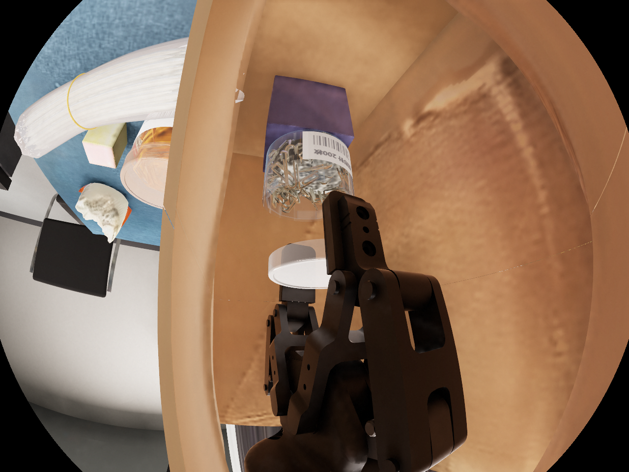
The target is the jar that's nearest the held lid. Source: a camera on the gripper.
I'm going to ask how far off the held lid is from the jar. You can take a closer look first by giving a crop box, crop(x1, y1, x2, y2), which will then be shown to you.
crop(240, 140, 440, 340)
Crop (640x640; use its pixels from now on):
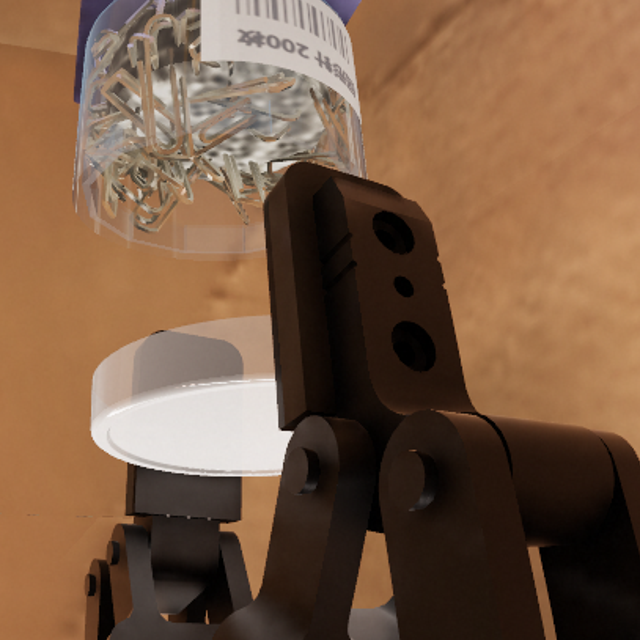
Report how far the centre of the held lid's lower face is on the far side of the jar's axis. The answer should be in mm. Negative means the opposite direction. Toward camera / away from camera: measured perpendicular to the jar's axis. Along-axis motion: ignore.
-0.3
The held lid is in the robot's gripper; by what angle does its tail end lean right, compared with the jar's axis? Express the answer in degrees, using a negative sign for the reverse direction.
1
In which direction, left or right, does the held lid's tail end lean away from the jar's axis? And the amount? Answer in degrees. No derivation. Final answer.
Right, 1°
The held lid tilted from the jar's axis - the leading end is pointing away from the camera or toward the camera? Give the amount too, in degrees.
Away, 7°
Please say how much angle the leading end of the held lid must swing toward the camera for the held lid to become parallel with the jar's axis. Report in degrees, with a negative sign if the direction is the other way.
7
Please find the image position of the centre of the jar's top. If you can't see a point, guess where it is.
(220, 201)
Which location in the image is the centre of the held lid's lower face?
(265, 387)
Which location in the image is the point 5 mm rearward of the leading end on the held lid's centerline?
(266, 416)
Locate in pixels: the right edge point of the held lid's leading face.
(432, 378)
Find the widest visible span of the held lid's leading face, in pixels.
344 px
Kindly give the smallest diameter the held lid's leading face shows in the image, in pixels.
118 px
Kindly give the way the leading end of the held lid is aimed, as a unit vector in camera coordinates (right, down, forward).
[-0.04, -0.90, 0.43]
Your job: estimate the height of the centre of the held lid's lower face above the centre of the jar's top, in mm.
34.8 mm
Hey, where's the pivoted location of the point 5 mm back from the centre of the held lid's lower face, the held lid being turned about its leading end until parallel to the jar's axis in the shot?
(266, 417)
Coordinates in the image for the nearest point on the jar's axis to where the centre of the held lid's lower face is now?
(224, 389)
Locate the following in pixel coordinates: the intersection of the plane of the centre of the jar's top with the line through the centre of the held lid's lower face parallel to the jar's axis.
(258, 199)
